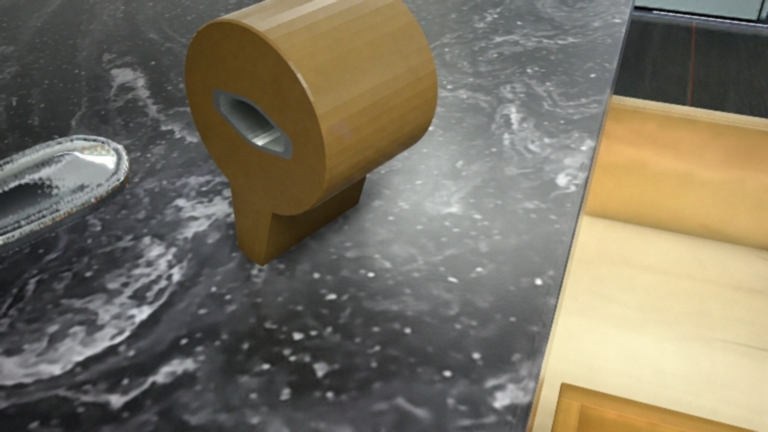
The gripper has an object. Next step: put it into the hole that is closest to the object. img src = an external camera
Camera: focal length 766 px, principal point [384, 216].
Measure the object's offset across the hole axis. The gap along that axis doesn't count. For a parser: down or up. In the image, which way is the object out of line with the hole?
up
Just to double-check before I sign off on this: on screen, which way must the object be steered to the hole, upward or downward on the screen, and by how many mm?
Downward, 6.1 mm
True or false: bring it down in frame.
True
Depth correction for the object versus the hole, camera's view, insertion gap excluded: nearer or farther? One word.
nearer
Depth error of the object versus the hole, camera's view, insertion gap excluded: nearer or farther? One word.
farther
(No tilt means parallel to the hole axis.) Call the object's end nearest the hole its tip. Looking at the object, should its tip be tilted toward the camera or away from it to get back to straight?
away
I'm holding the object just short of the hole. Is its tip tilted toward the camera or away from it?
Toward the camera.
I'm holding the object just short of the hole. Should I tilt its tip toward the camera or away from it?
Away from the camera.
